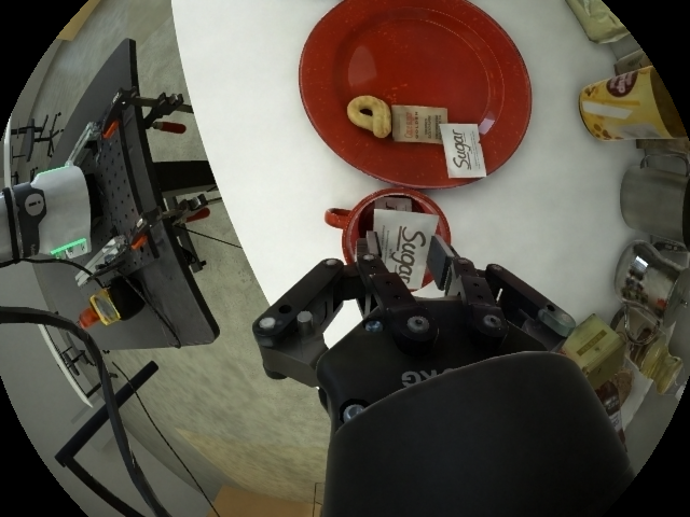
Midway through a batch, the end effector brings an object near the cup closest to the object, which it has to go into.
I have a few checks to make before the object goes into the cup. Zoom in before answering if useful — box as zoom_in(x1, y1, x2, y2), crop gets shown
zoom_in(300, 130, 500, 330)
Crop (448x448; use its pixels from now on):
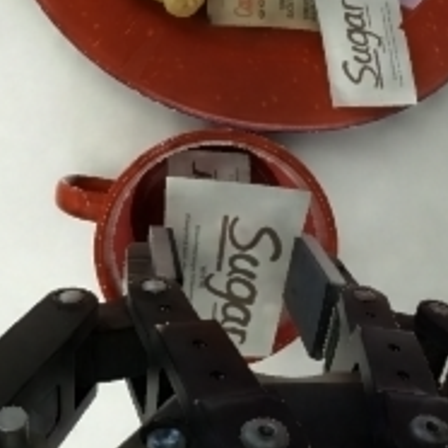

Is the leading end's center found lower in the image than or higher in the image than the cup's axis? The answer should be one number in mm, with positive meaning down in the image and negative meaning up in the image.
-2

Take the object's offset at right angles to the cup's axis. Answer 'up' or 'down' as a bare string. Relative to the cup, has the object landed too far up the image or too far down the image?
up

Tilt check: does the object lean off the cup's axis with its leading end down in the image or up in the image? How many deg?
Up, 15°

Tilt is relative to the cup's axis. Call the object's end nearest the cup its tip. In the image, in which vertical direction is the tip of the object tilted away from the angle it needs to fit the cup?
Up
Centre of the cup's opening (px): [217, 256]
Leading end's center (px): [223, 278]
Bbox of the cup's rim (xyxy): [103, 139, 329, 362]
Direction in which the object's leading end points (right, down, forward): [0.12, -0.55, 0.83]
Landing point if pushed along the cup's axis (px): [218, 251]
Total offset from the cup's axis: 2 mm
